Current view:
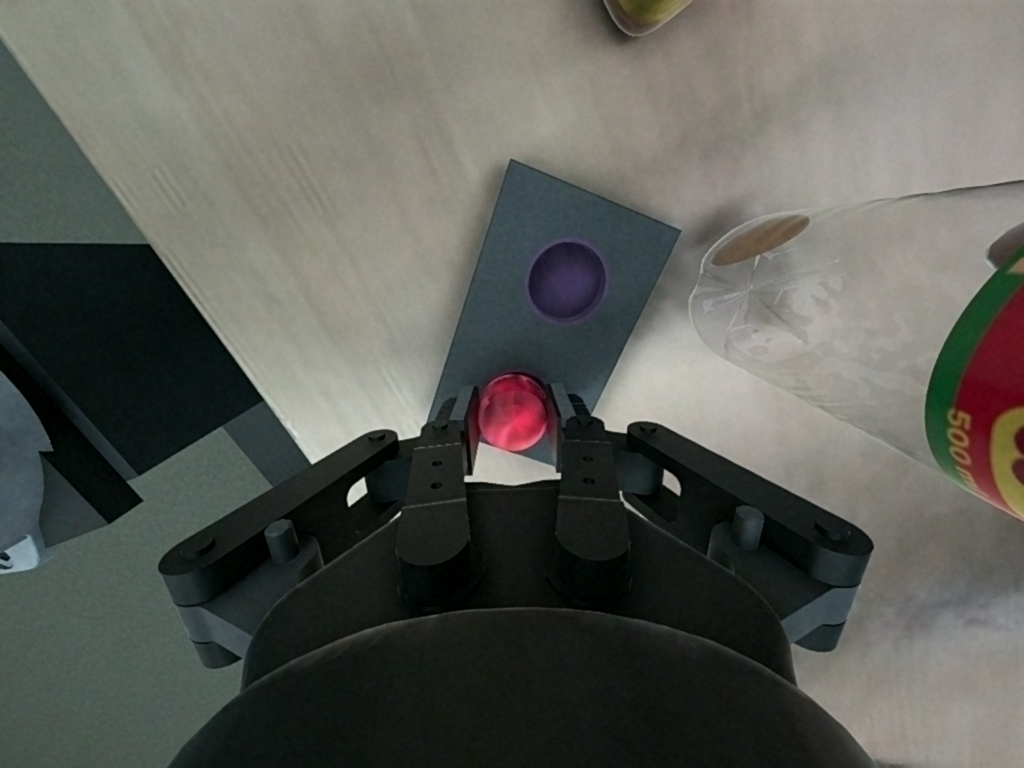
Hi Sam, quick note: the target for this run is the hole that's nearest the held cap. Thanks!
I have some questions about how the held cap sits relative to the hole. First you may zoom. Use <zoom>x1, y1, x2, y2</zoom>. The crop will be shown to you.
<zoom>450, 330, 580, 460</zoom>
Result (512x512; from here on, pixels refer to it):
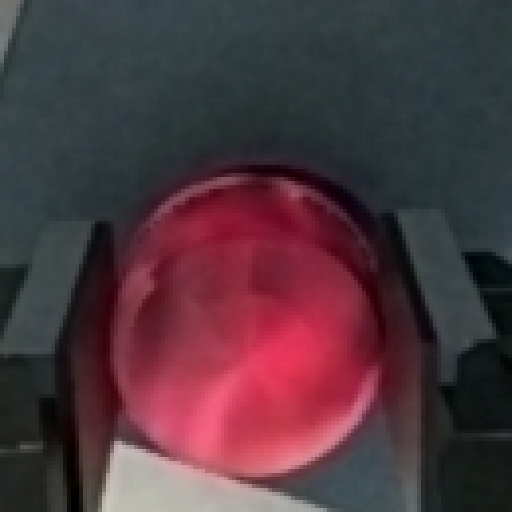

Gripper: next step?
Shift the held cap 2 mm to the right and 3 mm away from the viewer. Then push it straight in.
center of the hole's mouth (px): (265, 294)
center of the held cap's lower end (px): (248, 297)
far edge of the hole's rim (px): (265, 415)
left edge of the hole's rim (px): (129, 294)
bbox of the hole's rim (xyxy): [131, 166, 399, 414]
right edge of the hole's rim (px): (402, 294)
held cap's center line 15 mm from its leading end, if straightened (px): (247, 354)
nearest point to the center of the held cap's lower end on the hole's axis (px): (266, 321)
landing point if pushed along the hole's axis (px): (248, 271)
